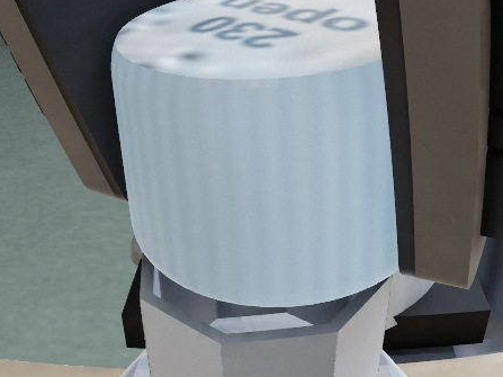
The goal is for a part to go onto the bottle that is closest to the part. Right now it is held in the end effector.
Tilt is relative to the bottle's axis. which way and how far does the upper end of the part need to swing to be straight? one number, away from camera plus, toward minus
+3°
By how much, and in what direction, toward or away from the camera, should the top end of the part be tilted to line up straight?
3° away from the camera
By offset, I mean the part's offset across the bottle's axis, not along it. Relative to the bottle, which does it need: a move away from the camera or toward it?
toward
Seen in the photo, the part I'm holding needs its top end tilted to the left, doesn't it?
No
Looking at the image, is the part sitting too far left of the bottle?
No
